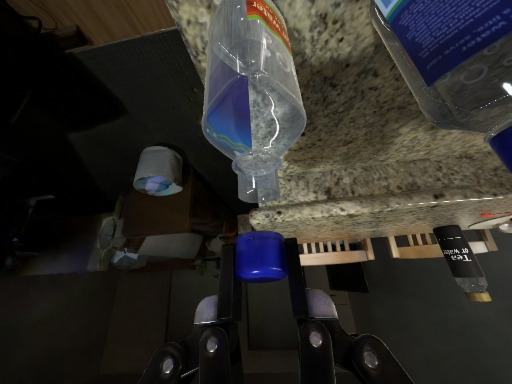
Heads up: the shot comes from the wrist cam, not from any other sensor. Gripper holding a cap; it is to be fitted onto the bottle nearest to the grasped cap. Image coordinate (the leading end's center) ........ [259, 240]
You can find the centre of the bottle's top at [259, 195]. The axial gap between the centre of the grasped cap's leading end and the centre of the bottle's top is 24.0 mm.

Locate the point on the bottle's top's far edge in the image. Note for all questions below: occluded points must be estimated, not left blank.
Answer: [259, 203]
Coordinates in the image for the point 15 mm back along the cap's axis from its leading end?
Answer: [261, 265]
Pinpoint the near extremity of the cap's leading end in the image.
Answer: [258, 230]
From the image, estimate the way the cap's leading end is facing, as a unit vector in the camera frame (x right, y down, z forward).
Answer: [-0.04, -0.81, 0.58]
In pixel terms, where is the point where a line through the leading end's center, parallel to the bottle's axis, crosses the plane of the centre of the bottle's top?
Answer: [257, 203]
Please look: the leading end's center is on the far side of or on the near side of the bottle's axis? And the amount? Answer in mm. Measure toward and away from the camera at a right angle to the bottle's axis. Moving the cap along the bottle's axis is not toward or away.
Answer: far side, 14 mm
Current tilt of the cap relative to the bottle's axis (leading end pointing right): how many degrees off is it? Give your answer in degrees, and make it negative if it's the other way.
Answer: 1
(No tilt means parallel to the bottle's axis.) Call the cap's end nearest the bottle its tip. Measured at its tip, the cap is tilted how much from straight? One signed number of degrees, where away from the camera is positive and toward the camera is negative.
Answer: +12°
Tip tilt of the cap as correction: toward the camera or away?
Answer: As correction, the tip should be tilted 12° toward the camera.
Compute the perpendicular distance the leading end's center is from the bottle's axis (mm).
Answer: 14 mm
